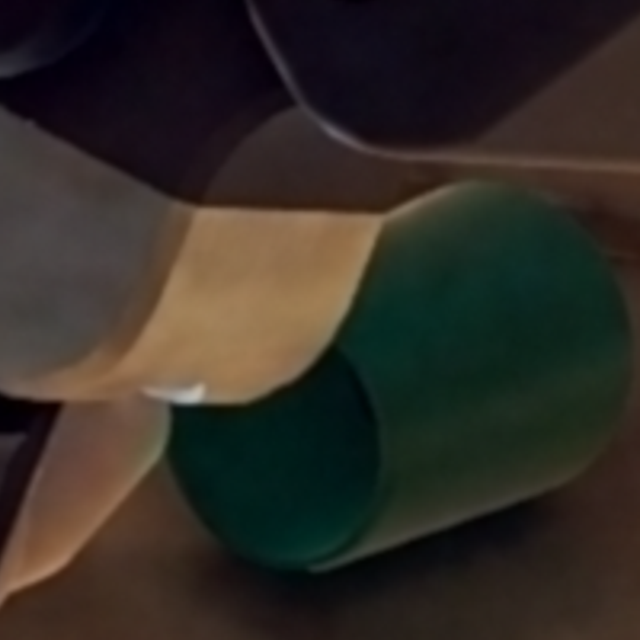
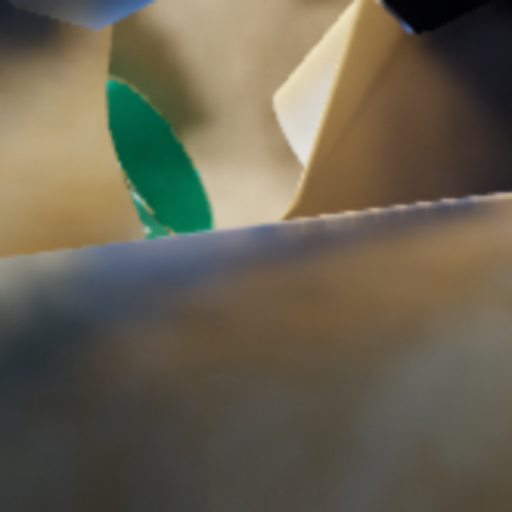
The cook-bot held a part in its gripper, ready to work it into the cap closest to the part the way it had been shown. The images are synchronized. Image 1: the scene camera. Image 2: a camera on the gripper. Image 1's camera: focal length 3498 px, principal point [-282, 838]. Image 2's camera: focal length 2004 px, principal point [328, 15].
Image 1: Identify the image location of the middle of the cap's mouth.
[271, 435]
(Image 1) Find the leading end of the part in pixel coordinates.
[111, 404]
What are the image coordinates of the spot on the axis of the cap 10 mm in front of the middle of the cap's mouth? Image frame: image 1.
[161, 482]
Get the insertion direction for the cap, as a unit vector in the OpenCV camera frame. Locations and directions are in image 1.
[0.69, -0.33, 0.64]
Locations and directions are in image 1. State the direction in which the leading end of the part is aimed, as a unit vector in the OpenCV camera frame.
[0.70, -0.32, 0.64]
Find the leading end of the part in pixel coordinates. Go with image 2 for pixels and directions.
[304, 139]
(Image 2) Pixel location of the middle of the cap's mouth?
[156, 161]
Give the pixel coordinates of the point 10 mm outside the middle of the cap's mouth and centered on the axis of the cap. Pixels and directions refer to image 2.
[262, 94]
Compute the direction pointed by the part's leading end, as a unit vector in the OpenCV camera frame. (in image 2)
[-0.83, 0.51, 0.22]
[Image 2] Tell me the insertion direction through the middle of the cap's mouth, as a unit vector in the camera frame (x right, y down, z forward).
[-0.82, 0.52, 0.22]
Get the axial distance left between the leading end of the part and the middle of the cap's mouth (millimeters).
11.4 mm
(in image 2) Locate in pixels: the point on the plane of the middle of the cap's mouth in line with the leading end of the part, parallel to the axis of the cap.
[180, 216]
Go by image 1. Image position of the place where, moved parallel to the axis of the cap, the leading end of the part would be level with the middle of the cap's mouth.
[237, 354]
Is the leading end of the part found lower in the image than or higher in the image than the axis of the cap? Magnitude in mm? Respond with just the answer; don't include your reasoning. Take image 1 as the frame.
higher, 4.9 mm
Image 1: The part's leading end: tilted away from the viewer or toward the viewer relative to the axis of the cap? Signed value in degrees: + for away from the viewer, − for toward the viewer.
0
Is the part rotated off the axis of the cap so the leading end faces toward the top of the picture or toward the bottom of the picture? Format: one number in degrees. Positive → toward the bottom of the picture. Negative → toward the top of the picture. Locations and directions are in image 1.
1
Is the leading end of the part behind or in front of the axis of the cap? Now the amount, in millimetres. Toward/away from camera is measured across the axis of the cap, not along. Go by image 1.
0.0 mm
